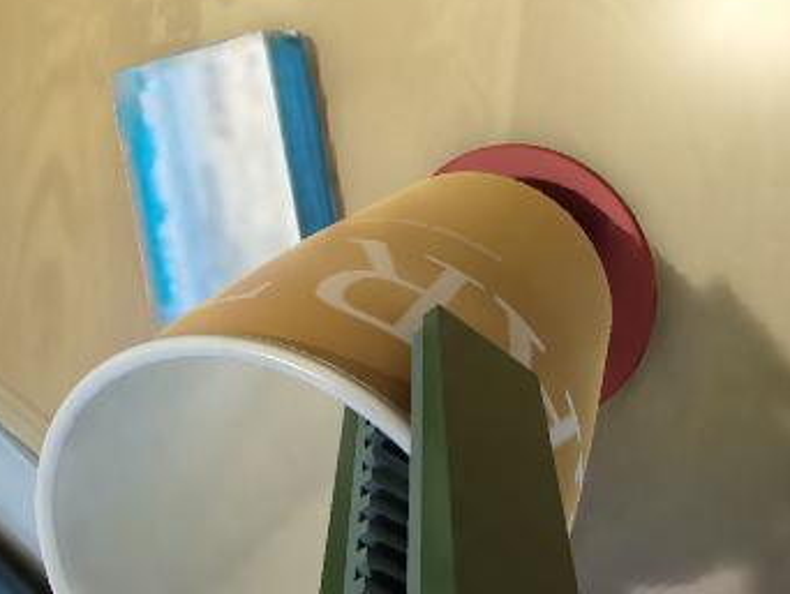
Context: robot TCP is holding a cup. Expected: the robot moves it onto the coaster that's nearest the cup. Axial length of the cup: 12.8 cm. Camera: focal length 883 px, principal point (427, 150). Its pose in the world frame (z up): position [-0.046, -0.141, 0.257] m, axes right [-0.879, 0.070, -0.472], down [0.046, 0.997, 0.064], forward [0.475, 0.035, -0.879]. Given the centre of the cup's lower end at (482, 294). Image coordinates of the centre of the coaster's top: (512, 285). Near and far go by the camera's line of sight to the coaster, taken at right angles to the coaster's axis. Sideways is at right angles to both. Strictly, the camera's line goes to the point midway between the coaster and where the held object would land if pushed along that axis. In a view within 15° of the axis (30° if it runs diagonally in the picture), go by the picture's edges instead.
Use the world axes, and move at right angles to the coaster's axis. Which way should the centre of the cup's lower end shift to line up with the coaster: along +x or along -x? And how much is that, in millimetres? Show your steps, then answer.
Move toward the bottom of the picture ≈ 1.6 mm, along [-0.43, 0.90, 0.00]
Move to the far side ≈ -0.2 mm, along [0.90, 0.43, 0.00]
x: 1.6 × -0.43 + -0.2 × 0.9 = -0.9 mm
Answer: -x, 0.9 mm
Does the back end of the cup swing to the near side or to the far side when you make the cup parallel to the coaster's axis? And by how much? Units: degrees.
far side, 2°
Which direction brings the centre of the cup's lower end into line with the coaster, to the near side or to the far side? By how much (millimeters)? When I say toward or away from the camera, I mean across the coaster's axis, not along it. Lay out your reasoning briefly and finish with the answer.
Leading end at (482, 294), coaster at (512, 285)
Gap along the axis ≈ 20.2 mm
Pushed straight on, it lands at (509, 280)
Its miss has a component of 0.6 px to the far side
Scale that way ≈ 2.89 px/mm
Offset = 0.6 / 2.89 = 0.2 mm
Answer: near side, 0.2 mm
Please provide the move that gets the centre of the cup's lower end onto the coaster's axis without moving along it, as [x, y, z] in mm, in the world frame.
[-0.9, 1.4, 0.0]
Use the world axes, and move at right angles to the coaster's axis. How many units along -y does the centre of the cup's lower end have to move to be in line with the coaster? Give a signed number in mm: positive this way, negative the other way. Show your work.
Move toward the bottom of the picture ≈ 1.6 mm, along [-0.43, 0.90, 0.00]
Move to the far side ≈ -0.2 mm, along [0.90, 0.43, 0.00]
y: 1.6 × 0.9 + -0.2 × 0.43 = 1.4 mm
Answer: -1.4
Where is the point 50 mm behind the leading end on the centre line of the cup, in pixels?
(422, 373)
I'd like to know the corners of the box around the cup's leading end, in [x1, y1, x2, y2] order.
[366, 171, 610, 410]
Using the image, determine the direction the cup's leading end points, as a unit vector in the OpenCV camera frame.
[0.34, -0.23, 0.91]
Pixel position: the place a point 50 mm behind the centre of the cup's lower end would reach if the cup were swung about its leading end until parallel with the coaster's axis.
(396, 336)
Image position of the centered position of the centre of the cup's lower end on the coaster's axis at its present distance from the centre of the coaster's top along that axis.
(485, 299)
